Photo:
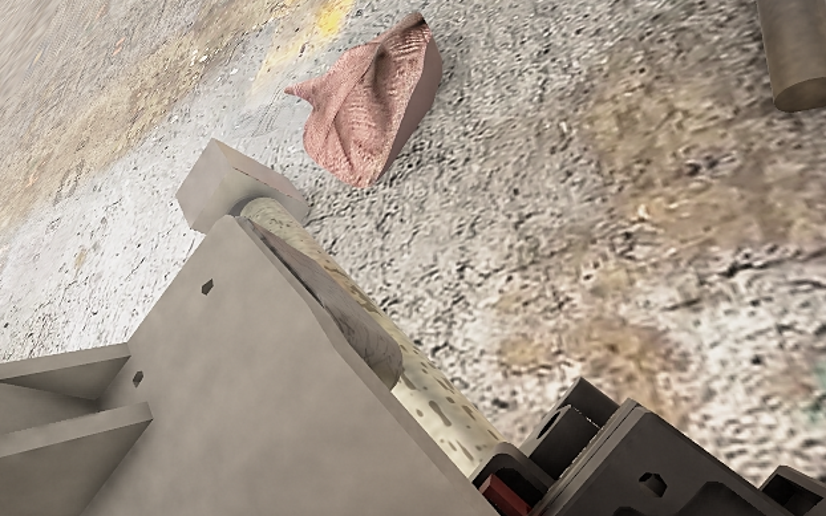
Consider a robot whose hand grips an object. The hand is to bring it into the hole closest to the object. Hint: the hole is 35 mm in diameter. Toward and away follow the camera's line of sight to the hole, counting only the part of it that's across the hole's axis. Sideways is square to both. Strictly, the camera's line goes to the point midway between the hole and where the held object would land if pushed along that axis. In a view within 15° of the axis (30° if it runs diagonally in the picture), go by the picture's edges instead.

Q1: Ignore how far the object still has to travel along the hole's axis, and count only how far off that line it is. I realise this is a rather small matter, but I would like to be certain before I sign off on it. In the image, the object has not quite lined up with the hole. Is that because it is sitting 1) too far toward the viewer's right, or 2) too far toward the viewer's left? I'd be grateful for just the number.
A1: 1

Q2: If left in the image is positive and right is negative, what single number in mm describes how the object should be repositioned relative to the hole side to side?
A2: +6 mm

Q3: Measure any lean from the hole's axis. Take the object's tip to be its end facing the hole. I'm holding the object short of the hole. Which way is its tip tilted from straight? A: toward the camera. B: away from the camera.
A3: B

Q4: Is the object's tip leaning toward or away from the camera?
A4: It's leaning away from the camera.

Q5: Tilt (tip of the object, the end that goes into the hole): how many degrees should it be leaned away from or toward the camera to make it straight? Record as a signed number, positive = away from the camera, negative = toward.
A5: -13°
